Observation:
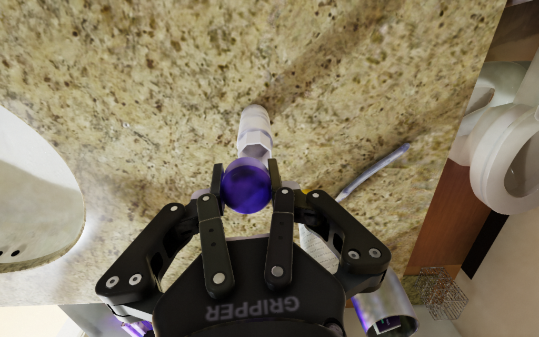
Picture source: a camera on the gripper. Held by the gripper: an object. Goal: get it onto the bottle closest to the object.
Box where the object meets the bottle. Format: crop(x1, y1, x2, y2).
crop(180, 130, 300, 250)
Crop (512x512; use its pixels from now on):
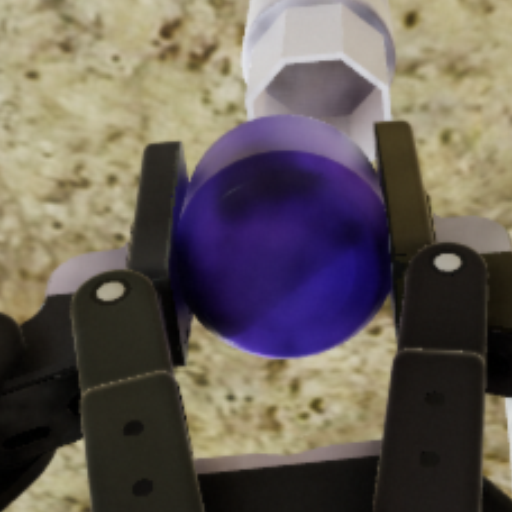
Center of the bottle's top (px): (319, 119)
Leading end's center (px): (285, 206)
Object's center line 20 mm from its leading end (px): (282, 243)
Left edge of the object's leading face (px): (187, 202)
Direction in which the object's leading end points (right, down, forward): [-0.06, -0.28, 0.96]
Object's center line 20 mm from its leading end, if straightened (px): (281, 268)
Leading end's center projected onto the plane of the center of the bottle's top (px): (289, 140)
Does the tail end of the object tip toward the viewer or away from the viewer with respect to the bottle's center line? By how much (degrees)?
Toward, 14 deg
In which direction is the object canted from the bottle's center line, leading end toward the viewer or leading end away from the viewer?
Away
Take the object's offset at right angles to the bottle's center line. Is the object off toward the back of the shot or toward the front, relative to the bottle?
Toward the back
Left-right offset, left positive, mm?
6.0 mm
